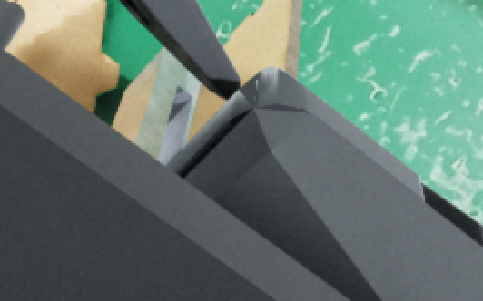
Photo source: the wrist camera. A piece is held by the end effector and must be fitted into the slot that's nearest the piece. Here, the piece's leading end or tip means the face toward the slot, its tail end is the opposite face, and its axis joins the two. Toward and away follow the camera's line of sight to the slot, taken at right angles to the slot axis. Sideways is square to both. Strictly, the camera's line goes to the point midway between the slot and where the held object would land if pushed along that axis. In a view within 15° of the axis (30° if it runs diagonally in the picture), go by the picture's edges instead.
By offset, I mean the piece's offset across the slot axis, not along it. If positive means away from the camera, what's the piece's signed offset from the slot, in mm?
+6.9 mm
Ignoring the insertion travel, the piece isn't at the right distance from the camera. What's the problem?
It's too far from the camera.
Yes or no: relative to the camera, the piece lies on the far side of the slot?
Yes
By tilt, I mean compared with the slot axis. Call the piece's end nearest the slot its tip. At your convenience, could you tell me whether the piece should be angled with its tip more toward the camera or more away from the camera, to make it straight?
Toward
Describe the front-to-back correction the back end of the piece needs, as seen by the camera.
Leaning away from the camera
